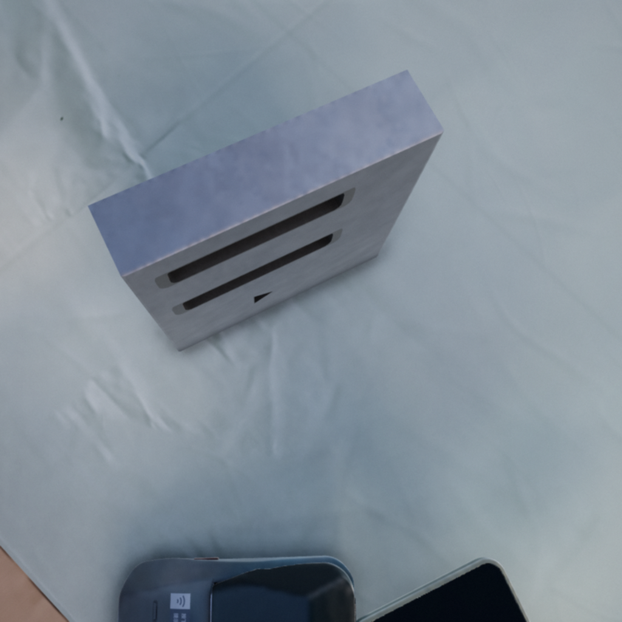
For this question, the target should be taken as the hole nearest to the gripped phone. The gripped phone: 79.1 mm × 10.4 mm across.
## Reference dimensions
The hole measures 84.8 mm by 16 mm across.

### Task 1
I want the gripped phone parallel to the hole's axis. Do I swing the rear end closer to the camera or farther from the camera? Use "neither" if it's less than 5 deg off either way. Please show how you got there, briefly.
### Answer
If it were straight, the gripped phone would be seen about 105° from end-on
It's seen about 103° from end-on
Its rear end leans 105 - 103 = 2° closer to the camera, so its leading end points farther from the camera
Answer: neither
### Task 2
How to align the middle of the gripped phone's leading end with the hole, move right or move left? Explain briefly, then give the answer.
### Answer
Leading end at [420, 588], hole at [259, 272]
Gap along the axis ≈ 170.6 mm
Pushed straight in, it lands at [257, 273]
Its miss has a component of 2.7 px left
Scale that way ≈ 1.94 px/mm
Offset = 2.7 / 1.94 = 1.4 mm
Answer: Right
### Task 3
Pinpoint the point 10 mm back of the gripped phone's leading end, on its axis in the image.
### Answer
[429, 609]
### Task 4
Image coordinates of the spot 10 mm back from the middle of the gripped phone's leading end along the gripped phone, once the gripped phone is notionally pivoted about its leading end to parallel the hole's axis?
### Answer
[430, 608]
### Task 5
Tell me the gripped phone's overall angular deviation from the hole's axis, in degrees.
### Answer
4 deg
